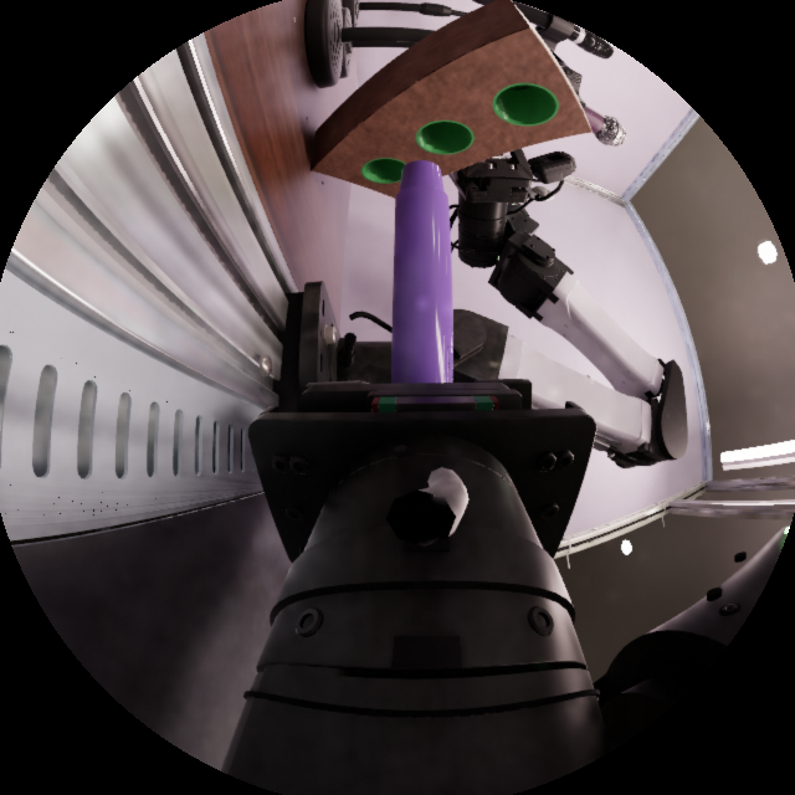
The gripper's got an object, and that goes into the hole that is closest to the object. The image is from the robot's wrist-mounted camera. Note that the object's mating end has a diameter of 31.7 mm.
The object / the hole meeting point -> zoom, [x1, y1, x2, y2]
[260, 90, 560, 390]
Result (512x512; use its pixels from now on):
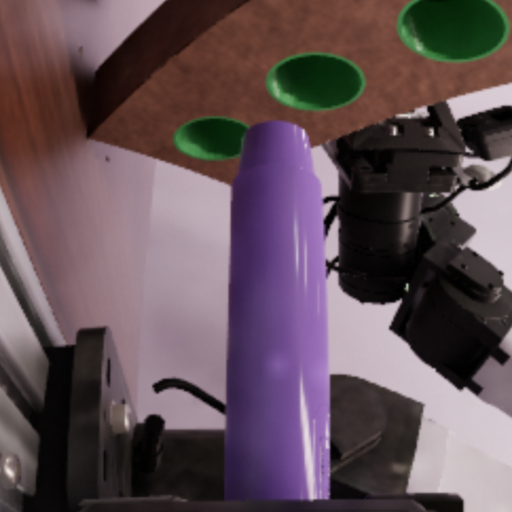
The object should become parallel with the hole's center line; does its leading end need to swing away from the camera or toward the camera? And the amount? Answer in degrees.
toward, 1°
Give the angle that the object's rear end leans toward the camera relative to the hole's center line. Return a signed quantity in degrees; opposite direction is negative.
1
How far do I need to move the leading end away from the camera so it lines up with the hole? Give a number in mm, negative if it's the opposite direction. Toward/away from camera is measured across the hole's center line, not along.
10.1
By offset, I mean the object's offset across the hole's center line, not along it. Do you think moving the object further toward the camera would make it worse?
Yes
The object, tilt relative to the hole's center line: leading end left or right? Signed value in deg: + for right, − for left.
1
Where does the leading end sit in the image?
(275, 137)
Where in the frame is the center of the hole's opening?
(315, 83)
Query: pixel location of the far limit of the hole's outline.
(316, 108)
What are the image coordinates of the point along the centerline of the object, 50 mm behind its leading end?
(277, 252)
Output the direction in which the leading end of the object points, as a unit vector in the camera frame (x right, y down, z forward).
[0.01, -0.99, -0.16]
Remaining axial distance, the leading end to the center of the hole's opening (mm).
37.6 mm
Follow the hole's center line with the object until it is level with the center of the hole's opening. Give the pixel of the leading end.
(271, 70)
